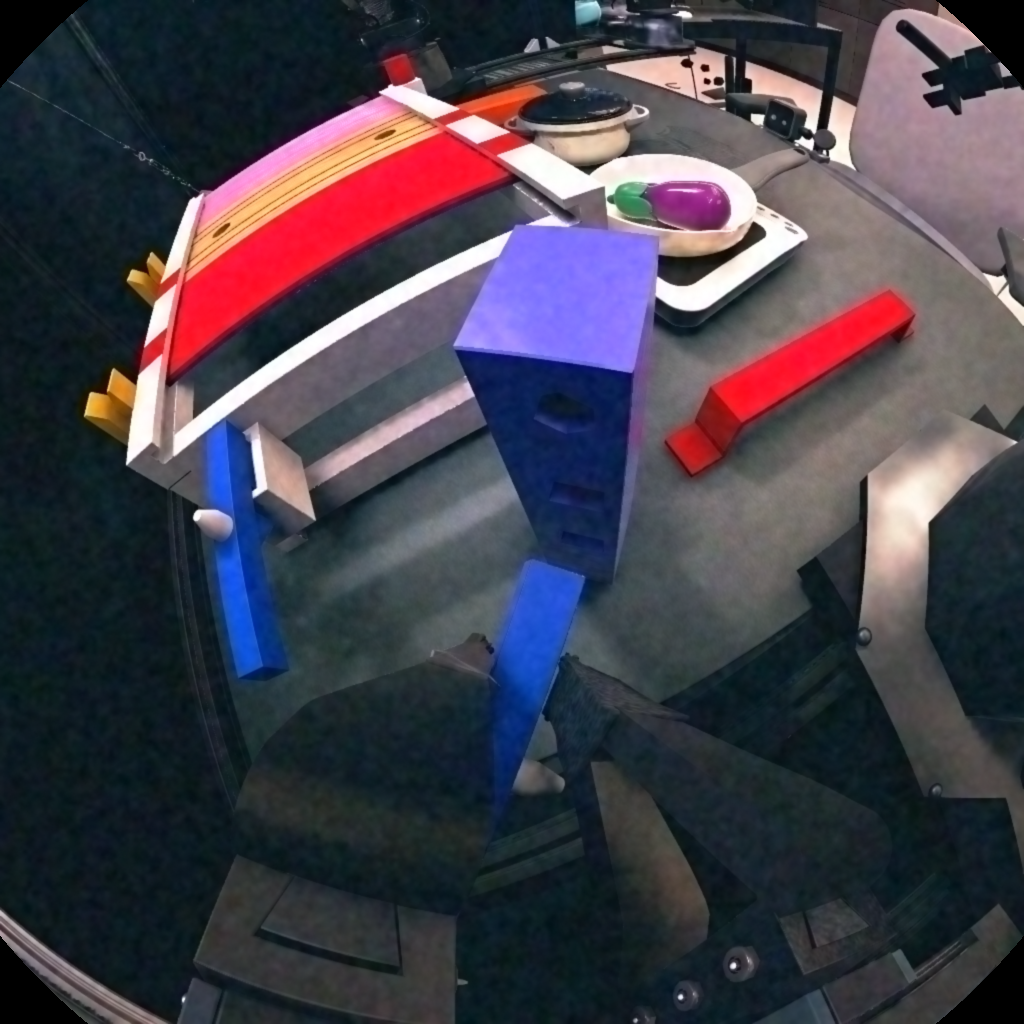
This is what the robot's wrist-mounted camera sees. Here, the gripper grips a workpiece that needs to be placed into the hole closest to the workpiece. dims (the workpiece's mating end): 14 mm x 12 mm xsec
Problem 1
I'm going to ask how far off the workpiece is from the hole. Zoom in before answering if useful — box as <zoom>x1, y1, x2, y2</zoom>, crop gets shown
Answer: <zoom>290, 320, 730, 760</zoom>
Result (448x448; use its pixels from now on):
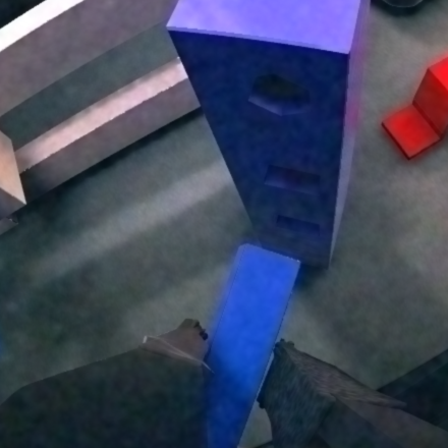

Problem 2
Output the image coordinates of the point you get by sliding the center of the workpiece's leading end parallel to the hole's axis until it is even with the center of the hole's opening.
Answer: x=294, y=165

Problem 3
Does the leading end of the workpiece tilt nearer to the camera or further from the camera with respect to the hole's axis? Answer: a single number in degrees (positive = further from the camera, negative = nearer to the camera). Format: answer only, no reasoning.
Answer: -6

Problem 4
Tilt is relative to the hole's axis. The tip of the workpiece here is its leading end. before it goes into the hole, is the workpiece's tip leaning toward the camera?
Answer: yes

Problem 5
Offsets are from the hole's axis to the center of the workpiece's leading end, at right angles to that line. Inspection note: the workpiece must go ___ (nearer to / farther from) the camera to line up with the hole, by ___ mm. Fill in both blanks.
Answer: Farther from, 10 mm

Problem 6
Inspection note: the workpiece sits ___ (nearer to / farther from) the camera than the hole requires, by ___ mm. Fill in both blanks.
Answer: Nearer to, 10 mm

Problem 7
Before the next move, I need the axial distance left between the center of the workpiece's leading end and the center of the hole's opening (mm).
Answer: 24

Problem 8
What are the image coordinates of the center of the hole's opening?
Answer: x=289, y=179

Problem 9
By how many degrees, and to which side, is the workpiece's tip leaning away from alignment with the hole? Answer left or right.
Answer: 2 degrees, right

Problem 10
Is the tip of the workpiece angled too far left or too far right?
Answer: Too far right

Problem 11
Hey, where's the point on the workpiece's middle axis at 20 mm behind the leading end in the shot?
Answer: x=243, y=330

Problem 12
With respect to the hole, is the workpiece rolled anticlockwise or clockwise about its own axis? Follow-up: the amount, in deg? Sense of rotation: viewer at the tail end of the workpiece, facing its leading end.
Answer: 19 degrees clockwise

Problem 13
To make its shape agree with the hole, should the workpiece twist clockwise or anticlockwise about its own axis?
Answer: Anticlockwise

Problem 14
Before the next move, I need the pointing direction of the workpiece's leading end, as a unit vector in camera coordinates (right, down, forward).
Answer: [0.32, -0.93, 0.19]

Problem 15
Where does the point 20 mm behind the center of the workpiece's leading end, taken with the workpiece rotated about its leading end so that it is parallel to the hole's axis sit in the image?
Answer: x=245, y=331

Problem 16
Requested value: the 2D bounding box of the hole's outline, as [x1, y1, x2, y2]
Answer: [257, 162, 320, 196]

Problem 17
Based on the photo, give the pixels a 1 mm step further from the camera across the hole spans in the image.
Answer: 1.3

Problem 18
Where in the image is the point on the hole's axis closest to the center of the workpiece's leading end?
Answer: x=266, y=261
